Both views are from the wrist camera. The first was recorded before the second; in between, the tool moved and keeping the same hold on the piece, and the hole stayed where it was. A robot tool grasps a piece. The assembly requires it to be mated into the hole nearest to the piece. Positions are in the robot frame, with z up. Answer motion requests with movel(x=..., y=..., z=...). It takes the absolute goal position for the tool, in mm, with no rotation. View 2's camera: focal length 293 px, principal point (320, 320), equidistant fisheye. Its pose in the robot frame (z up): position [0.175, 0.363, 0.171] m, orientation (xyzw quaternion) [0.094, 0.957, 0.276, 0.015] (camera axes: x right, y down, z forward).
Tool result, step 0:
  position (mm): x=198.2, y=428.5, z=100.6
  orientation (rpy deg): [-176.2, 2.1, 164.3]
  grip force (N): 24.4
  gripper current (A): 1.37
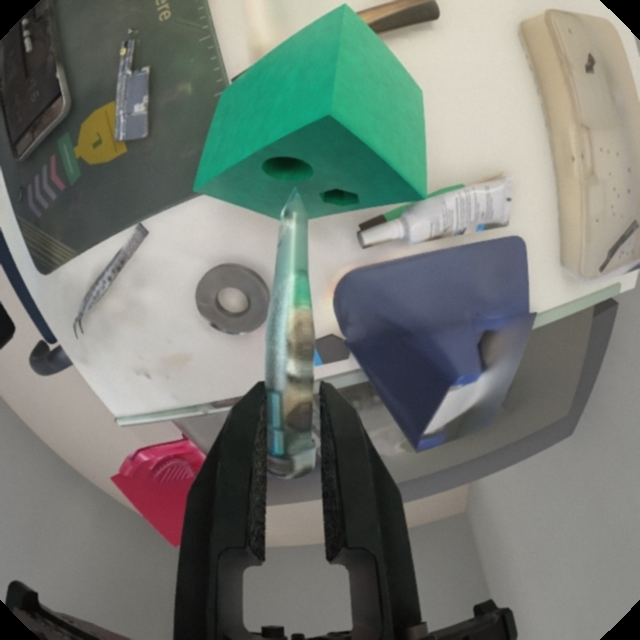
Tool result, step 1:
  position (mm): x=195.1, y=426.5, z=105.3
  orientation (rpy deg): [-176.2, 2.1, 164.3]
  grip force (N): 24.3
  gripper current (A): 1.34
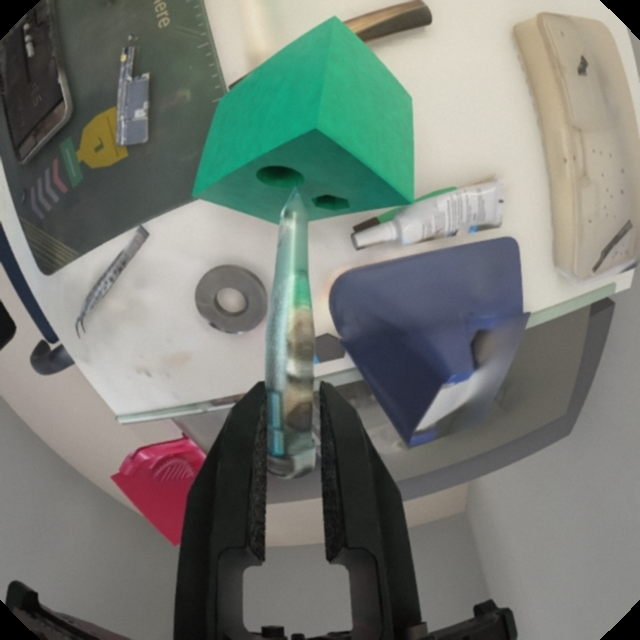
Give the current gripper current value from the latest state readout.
1.34 A
